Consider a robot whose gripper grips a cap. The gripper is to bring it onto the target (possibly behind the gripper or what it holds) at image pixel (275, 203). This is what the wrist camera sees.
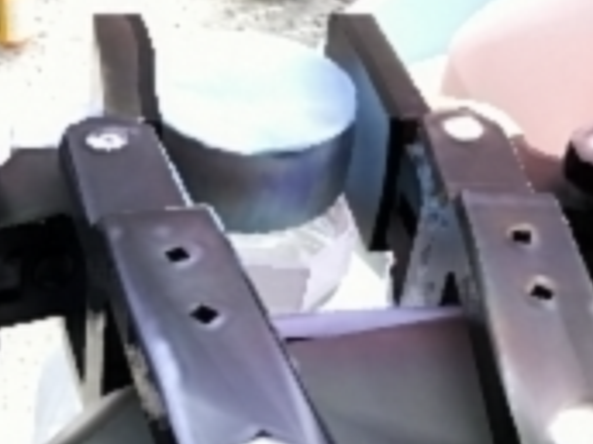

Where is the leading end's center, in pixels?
(238, 165)
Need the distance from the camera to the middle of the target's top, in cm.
16.9 cm
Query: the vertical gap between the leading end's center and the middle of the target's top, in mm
7
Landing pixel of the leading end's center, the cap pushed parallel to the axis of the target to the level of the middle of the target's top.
(234, 198)
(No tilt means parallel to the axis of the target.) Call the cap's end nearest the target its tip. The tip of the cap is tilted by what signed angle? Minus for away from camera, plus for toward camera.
+9°
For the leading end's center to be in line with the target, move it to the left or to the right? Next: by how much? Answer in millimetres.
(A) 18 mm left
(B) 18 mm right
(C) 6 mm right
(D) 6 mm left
C
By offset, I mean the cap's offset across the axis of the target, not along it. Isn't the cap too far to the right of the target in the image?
No
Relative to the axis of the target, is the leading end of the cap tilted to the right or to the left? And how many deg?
1° left
